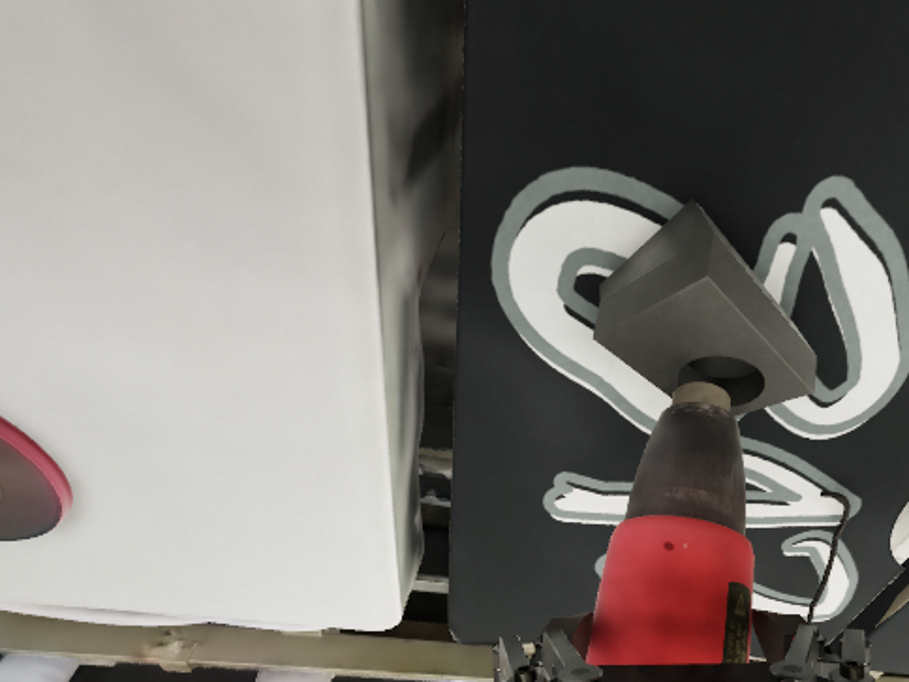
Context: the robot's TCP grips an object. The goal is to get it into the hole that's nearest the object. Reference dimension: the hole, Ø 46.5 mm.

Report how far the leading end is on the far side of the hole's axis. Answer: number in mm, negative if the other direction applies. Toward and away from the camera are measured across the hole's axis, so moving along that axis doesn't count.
9.9

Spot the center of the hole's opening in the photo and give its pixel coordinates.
(720, 383)

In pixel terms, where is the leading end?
(701, 398)

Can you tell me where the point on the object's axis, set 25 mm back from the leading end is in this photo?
(696, 438)

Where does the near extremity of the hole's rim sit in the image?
(724, 356)

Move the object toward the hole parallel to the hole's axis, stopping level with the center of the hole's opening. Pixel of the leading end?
(702, 392)

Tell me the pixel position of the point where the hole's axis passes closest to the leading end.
(719, 389)

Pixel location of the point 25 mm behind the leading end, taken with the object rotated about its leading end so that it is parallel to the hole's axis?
(695, 438)

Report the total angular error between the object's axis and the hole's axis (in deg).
1
